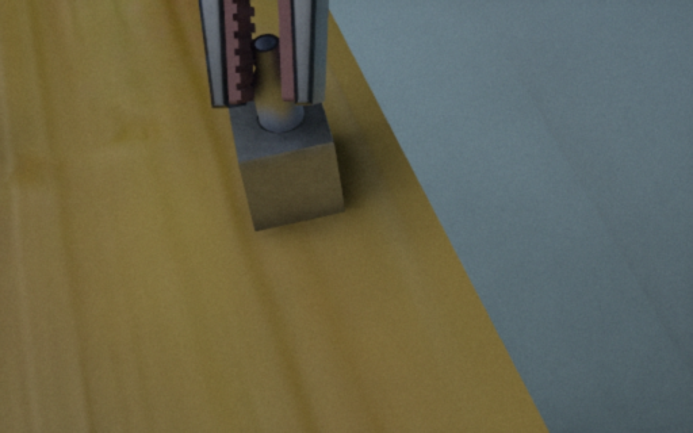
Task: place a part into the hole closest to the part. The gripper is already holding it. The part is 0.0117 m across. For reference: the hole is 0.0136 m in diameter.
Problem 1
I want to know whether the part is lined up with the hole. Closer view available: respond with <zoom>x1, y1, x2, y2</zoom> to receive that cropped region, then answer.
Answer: <zoom>190, 20, 350, 180</zoom>
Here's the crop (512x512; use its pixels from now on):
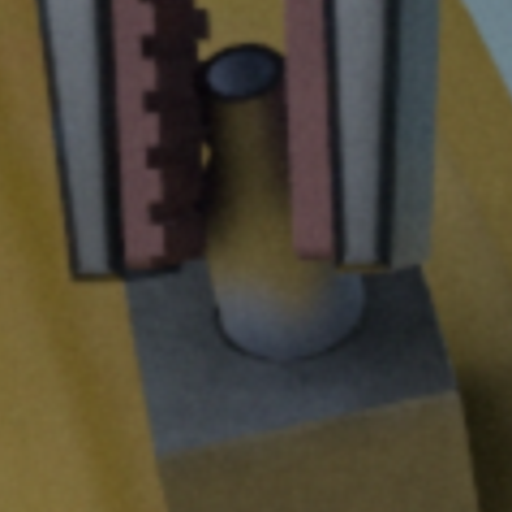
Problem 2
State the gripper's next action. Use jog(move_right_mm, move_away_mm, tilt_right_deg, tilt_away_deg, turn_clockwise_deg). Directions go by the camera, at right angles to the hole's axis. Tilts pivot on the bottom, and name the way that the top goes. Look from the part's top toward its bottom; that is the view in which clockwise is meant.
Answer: jog(0.2, 1.7, 1, 4, 0)
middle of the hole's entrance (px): (295, 306)
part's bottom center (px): (293, 309)
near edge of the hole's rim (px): (306, 359)
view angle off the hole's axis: 51.3°
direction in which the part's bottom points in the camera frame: [0.12, 0.65, 0.75]
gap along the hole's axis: 1.1 mm
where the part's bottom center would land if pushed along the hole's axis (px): (295, 320)
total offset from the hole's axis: 1.7 mm
